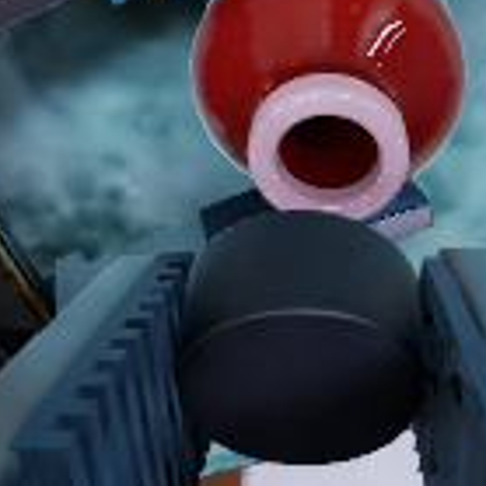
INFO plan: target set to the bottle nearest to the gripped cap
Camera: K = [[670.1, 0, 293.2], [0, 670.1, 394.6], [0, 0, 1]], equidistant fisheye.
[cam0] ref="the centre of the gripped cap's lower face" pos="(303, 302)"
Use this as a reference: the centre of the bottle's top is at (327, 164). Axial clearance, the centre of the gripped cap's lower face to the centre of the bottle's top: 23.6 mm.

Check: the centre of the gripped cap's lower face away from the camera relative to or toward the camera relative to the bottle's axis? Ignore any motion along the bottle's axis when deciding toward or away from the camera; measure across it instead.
Away

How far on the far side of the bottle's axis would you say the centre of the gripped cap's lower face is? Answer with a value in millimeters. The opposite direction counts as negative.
2.9

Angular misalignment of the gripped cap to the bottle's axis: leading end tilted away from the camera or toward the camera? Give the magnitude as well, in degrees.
Away, 1.1°

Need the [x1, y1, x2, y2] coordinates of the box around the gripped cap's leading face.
[187, 207, 419, 377]

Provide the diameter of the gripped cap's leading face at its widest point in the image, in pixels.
233 px

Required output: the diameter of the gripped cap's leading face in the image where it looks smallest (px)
169 px

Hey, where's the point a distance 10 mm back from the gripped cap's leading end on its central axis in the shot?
(299, 371)

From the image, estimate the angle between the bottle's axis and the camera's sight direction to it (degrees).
33.1°

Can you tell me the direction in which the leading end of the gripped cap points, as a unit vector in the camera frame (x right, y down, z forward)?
[0.04, -0.78, 0.62]

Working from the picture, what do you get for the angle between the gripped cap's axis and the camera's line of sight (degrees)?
43.8°

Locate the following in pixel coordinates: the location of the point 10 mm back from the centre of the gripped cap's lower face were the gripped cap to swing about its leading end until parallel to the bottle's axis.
(299, 372)

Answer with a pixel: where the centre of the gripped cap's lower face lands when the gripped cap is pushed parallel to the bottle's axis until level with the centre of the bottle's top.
(308, 181)
